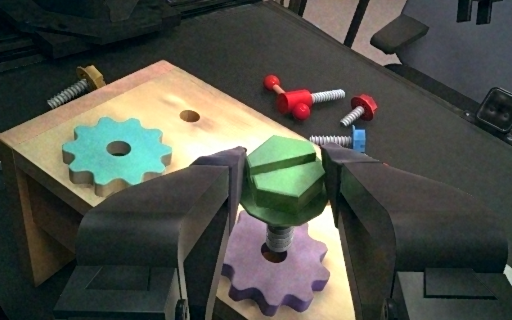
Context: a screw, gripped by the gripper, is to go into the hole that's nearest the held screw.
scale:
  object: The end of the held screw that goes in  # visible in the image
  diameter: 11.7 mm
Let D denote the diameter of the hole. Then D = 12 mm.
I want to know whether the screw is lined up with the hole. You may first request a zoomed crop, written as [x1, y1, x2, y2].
[220, 140, 370, 290]
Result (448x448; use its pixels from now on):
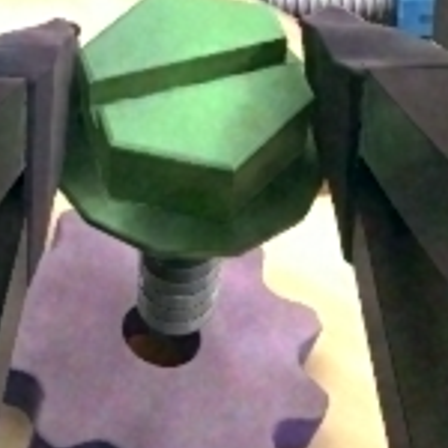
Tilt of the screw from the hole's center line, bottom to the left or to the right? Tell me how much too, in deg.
8° right
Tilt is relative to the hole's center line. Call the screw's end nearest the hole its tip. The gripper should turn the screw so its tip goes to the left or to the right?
So the tip goes to the left.
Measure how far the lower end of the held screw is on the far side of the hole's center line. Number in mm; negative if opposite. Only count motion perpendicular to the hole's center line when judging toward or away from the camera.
2
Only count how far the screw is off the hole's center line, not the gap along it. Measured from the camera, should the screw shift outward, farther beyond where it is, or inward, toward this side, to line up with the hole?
Inward
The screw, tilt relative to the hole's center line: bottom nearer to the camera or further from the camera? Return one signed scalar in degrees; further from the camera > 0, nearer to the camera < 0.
15
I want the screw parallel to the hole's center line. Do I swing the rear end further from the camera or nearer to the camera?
further
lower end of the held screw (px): [172, 304]
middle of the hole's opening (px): [161, 332]
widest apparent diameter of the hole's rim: 81 px
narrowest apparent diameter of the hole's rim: 63 px
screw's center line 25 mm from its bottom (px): [179, 218]
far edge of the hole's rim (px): [173, 304]
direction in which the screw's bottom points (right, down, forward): [0.01, 0.60, 0.80]
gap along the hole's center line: 4 mm
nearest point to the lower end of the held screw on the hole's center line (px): [168, 316]
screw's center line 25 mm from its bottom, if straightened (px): [217, 191]
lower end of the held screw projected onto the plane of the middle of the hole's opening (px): [166, 321]
